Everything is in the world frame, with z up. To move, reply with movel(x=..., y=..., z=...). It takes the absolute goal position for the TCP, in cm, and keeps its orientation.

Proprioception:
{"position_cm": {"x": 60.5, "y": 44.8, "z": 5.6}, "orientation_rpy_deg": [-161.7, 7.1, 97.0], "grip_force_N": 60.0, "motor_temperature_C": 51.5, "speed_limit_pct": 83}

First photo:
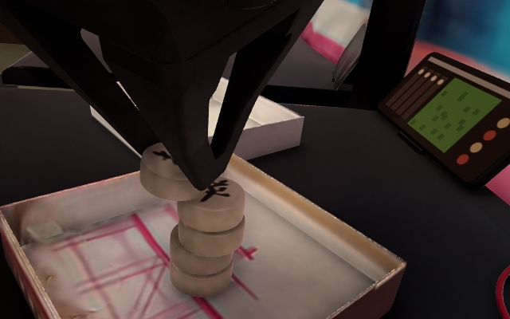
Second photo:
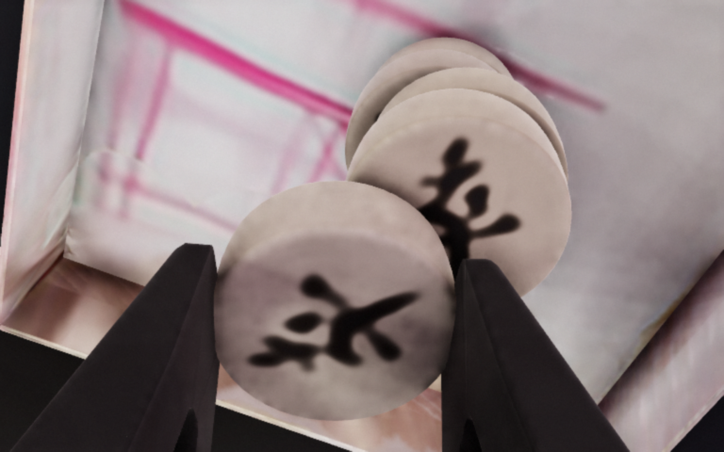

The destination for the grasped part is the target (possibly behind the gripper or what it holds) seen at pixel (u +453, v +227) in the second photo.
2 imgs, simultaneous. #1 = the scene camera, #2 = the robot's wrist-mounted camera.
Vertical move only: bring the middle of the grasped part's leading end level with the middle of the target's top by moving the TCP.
movel(x=60.5, y=44.8, z=5.4)
